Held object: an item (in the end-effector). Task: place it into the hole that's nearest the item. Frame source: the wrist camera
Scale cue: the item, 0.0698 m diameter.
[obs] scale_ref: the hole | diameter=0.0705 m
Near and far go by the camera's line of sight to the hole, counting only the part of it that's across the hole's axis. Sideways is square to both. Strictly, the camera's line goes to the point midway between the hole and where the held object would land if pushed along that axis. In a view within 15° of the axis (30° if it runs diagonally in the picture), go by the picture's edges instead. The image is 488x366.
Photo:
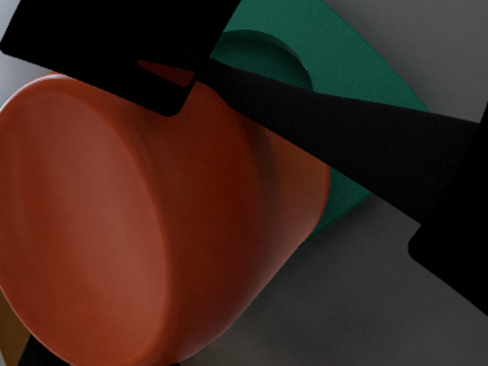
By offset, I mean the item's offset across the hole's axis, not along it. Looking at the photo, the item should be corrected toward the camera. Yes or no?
No
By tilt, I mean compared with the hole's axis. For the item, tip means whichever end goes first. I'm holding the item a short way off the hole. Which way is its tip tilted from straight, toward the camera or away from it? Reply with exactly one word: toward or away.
away
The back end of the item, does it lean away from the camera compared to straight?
No
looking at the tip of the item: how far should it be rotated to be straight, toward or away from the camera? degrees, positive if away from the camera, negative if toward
-5°
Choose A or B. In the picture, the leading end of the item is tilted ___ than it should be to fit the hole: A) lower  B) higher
B
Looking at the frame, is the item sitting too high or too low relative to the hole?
Too low
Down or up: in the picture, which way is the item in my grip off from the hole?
down
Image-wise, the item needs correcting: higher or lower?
Higher
